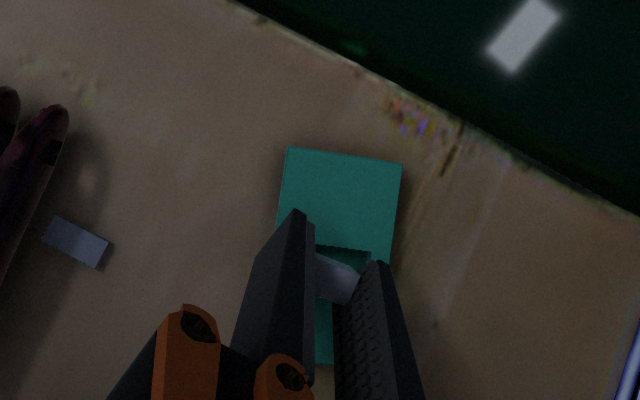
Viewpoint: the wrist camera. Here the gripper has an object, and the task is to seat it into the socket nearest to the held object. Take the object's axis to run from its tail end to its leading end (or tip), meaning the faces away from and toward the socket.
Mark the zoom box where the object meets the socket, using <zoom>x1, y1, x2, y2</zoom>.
<zoom>160, 150, 400, 390</zoom>
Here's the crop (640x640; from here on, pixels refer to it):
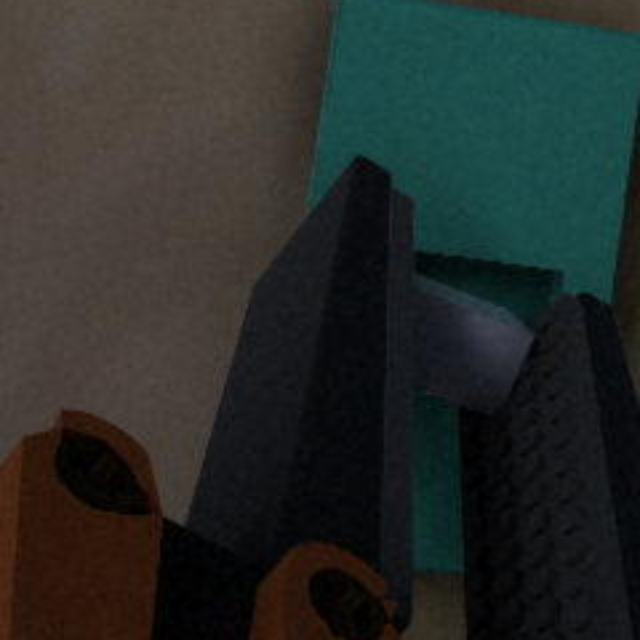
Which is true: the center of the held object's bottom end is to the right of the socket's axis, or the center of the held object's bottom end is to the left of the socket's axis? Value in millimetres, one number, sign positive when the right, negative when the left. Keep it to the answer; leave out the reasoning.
-10.3
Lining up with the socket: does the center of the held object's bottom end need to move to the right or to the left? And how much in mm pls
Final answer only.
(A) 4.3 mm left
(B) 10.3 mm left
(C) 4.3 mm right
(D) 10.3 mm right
D
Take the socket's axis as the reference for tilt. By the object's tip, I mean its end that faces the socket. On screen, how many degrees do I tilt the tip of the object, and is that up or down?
9.5°, down
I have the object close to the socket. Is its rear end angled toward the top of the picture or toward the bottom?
Bottom
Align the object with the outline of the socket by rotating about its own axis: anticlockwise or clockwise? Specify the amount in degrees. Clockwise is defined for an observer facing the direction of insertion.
Anticlockwise, 14.6°
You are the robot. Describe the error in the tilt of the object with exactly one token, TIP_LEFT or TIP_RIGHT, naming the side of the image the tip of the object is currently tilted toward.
TIP_LEFT
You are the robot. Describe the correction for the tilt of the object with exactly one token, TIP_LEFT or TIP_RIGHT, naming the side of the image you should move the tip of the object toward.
TIP_RIGHT
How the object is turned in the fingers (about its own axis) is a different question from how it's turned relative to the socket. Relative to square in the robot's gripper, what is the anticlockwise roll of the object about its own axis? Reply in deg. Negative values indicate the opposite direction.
8.6
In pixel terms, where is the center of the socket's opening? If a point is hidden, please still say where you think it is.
(477, 303)
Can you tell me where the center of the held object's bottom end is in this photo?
(409, 318)
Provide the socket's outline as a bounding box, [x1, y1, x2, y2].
[388, 248, 564, 357]
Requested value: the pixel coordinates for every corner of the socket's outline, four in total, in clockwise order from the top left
(400, 248), (564, 271), (552, 357), (388, 335)
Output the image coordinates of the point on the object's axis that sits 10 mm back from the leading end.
(431, 341)
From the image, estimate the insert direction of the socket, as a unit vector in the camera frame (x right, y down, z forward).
[-0.10, 0.02, 0.99]
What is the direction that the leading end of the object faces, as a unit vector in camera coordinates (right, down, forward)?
[-0.24, -0.15, 0.96]
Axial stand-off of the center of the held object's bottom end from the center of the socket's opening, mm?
Unclear from nearly end-on: probably 8 to 31 mm. A look from the side would settle it.
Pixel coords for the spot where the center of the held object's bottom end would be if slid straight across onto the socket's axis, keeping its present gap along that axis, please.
(500, 317)
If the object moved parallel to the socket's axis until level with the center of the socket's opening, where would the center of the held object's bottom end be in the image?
(394, 303)
